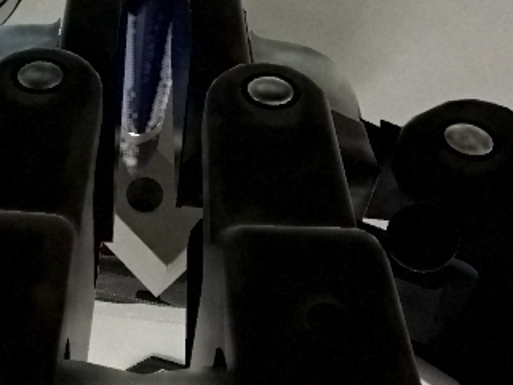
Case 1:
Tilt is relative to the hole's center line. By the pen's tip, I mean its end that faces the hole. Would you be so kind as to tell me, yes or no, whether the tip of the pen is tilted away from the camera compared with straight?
Yes

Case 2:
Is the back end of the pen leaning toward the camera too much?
Yes

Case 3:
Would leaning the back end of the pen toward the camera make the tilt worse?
Yes

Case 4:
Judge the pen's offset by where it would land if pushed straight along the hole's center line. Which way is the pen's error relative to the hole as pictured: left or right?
Left
